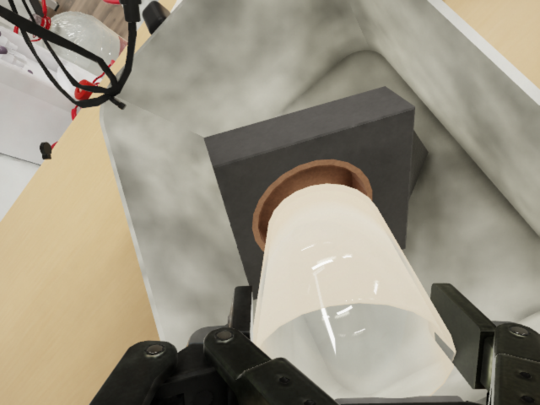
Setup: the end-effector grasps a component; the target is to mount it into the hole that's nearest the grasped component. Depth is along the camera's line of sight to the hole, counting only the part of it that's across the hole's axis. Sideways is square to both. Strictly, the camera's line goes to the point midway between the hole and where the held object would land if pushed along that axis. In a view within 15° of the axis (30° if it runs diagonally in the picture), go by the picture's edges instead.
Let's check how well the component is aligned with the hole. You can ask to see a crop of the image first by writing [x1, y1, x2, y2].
[190, 85, 510, 405]
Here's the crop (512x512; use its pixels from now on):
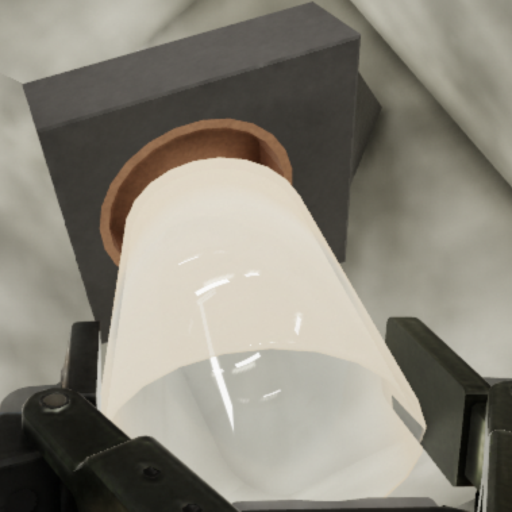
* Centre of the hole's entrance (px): (198, 208)
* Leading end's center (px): (215, 235)
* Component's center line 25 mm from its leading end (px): (224, 287)
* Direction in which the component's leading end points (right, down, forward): [0.00, -0.56, 0.83]
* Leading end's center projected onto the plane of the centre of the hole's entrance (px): (199, 208)
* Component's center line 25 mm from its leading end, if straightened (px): (246, 287)

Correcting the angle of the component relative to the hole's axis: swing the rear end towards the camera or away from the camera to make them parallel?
Away

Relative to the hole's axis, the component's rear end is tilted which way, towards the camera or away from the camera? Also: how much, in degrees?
9° towards

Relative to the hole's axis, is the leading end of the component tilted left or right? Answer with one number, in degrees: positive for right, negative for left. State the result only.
13

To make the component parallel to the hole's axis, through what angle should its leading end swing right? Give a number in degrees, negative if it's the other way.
-13
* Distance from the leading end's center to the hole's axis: 0.0 mm
